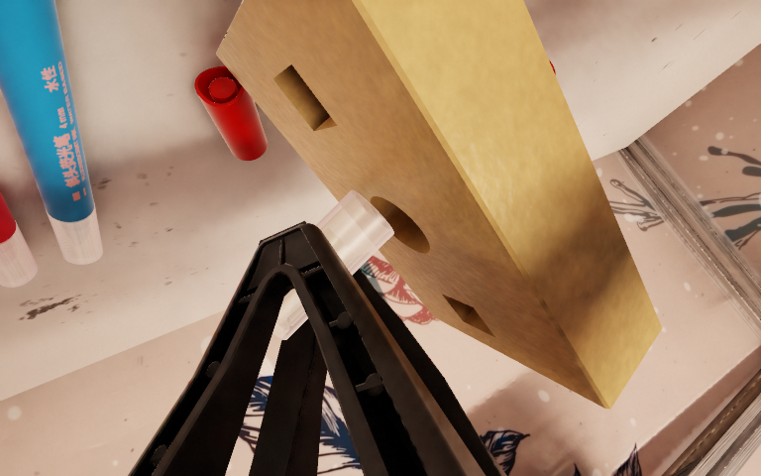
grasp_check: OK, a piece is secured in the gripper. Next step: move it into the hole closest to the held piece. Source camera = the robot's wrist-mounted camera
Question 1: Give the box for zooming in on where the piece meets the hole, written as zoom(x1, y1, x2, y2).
zoom(250, 100, 480, 330)
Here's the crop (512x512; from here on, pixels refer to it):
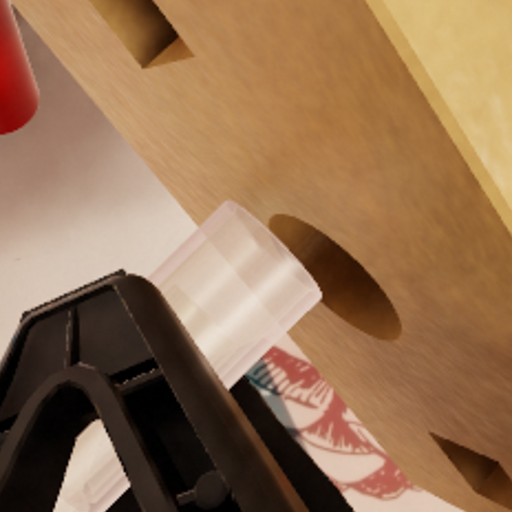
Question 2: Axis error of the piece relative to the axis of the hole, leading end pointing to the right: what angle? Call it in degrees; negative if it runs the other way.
1
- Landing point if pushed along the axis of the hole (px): (284, 238)
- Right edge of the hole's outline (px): (396, 340)
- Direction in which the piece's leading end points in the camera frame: [0.70, -0.70, 0.10]
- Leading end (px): (274, 248)
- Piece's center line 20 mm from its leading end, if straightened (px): (147, 378)
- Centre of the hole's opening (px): (333, 279)
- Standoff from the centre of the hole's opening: 2 mm
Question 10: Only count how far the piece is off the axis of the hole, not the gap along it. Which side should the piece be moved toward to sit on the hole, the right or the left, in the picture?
right
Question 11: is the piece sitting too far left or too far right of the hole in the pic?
too far left
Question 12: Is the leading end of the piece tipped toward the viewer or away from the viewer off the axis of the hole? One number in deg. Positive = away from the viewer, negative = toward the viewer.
-9
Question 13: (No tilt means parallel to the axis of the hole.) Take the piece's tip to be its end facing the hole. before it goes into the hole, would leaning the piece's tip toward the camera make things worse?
yes
